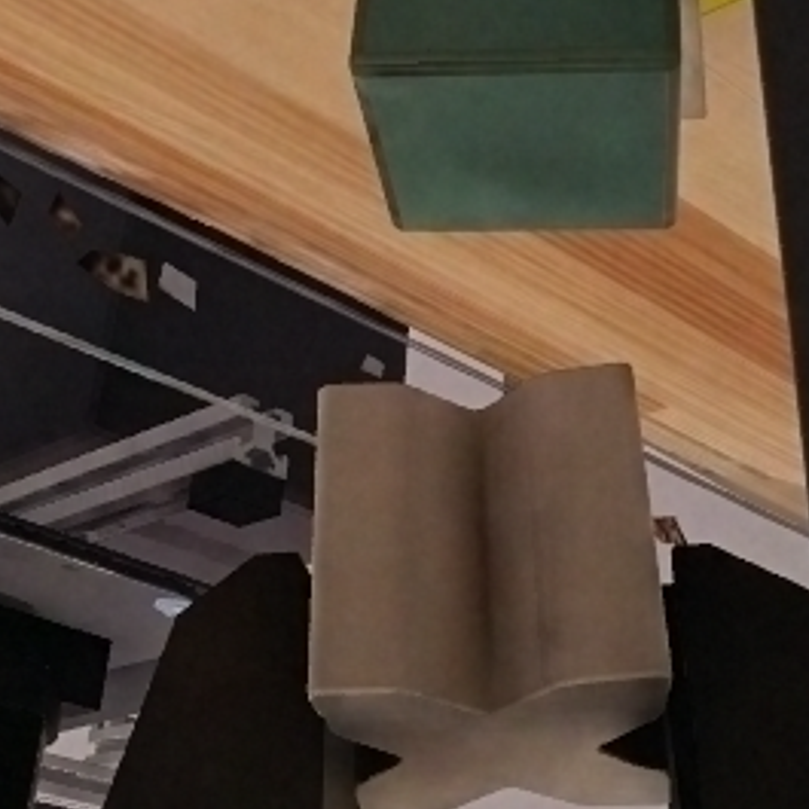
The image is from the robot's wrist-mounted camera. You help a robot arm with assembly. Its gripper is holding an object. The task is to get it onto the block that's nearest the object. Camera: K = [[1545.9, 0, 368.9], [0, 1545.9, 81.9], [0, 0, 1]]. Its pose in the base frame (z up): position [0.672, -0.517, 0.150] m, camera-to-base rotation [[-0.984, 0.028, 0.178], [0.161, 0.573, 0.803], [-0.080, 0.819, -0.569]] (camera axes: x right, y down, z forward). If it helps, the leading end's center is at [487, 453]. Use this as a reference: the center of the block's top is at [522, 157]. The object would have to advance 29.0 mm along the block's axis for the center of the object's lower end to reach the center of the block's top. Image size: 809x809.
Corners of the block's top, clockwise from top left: [344, 67], [683, 60], [678, 236], [391, 237]
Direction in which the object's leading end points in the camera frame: [0.01, -0.72, 0.69]
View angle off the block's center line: 58°
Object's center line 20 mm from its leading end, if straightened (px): [477, 706]
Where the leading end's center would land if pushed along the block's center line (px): [498, 156]

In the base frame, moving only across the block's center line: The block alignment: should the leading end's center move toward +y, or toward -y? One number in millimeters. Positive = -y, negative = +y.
0

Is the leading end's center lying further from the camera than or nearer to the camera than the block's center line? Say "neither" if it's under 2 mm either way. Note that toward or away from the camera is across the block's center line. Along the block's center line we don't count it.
neither

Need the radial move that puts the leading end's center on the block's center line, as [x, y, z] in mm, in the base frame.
[-2.2, 0.2, 0.0]

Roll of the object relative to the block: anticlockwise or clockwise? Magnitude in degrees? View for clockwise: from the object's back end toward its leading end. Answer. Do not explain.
0°

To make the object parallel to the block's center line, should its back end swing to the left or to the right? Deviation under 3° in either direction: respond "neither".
Left

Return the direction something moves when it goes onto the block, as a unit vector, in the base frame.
[0.00, 0.00, -1.00]

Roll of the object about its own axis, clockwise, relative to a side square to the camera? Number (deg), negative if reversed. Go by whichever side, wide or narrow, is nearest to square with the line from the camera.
-4

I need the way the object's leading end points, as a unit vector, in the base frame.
[0.09, 0.14, -0.99]

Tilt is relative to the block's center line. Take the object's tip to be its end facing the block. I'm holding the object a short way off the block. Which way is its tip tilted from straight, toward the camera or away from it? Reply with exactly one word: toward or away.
away

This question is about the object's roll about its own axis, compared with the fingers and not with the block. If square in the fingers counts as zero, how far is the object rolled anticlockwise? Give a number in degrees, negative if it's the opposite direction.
0
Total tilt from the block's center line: 10°
